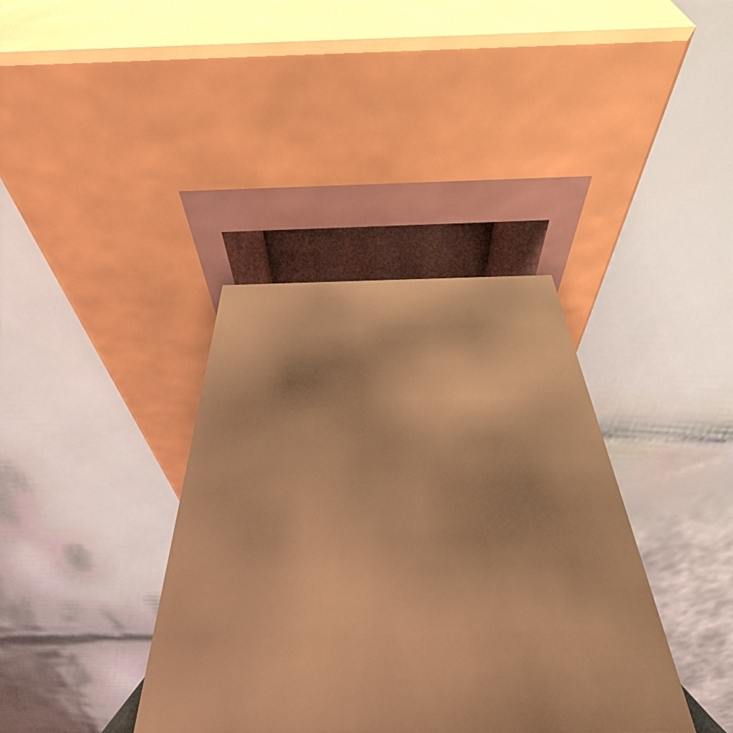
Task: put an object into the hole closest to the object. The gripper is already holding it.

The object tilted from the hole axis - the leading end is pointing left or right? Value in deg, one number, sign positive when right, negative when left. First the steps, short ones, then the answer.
Leading end at [386, 426]
50 mm back along its center line: [399, 703]
If it were straight, that would be at [403, 702]
The difference has a component of 4.2 px left
At about 6.66 px/mm, that's 4.2 / 6.66 = 0.6 mm
Its tail end leans asin(0.6 / 50) = 1° that way, so its leading end points right
Answer: 1
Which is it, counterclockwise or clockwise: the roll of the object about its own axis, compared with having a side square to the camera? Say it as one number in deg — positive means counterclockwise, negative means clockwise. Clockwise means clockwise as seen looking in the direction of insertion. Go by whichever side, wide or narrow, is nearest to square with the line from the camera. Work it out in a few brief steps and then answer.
Across its leading end, its midline runs from [264, 429] to [509, 422]
Square to the camera, that would run from [265, 431] to [509, 421]
So it's rolled about 1° clockwise
Answer: -1
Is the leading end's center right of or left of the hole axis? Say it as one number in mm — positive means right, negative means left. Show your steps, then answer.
Leading end at [386, 426], hole at [385, 388]
Gap along the axis ≈ 6.5 mm
Pushed straight in, it lands at [385, 400]
Its miss has a component of 1.0 px left
Scale that way ≈ 4.8 px/mm
Offset = 1.0 / 4.8 = 0.2 mm
Answer: -0.2
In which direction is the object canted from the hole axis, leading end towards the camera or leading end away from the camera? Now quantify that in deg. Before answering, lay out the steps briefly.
If it were straight, the object would be seen about 55° from end-on
It's seen about 56° from end-on
Its tail end leans 56 - 55 = 1° away from the camera, so its leading end points towards the camera
Answer: Towards, 1 deg
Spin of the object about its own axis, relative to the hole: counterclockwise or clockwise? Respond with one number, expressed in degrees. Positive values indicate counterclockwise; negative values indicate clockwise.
0
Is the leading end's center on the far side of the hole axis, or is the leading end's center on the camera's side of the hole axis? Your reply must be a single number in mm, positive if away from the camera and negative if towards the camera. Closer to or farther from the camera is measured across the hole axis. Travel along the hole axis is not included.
4.3
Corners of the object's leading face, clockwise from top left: [222, 285], [551, 275], [484, 510], [289, 515]
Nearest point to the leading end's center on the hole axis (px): [387, 413]
